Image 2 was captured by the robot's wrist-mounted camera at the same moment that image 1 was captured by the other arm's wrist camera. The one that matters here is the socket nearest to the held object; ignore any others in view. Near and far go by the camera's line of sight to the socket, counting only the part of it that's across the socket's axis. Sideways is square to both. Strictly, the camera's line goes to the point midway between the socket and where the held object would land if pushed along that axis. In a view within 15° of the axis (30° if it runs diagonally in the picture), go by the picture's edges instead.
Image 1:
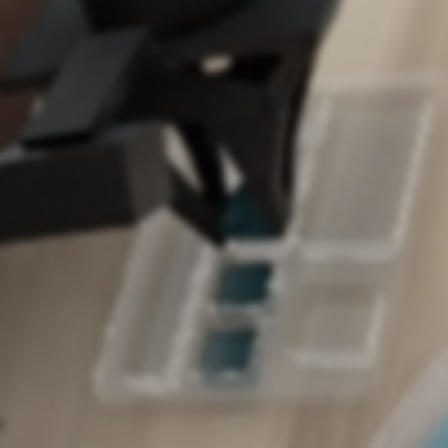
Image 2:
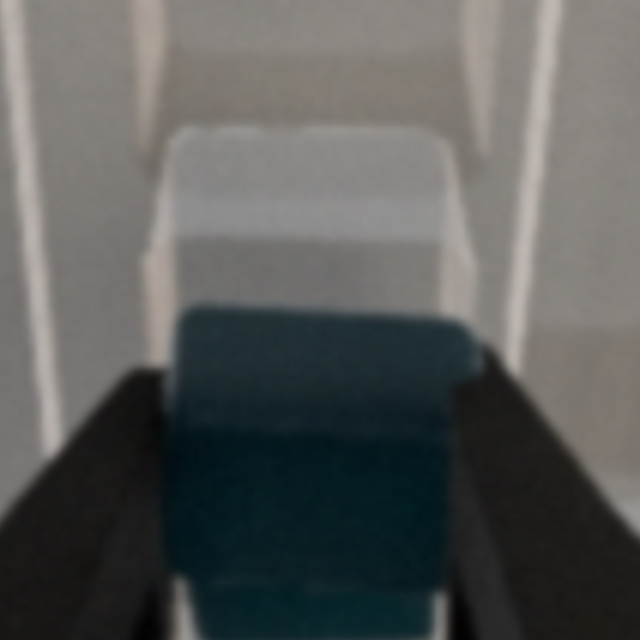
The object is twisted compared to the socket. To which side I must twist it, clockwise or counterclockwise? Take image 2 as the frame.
Counterclockwise
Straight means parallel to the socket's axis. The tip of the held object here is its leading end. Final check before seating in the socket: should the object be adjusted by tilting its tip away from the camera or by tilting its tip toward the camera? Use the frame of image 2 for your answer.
It should be adjusted by tilting its tip 2.3° away from the camera.
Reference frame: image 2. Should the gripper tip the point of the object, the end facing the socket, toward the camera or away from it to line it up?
Away from it
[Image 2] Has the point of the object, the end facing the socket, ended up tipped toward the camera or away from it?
Toward the camera
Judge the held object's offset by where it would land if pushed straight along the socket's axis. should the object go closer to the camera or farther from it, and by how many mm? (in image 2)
closer to the camera, 2.0 mm
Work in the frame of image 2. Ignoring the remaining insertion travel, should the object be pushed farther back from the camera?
No.
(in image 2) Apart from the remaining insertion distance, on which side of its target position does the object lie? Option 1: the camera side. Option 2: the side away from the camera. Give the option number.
2
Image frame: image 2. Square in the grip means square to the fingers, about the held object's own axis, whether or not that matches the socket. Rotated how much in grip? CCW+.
-5.6°
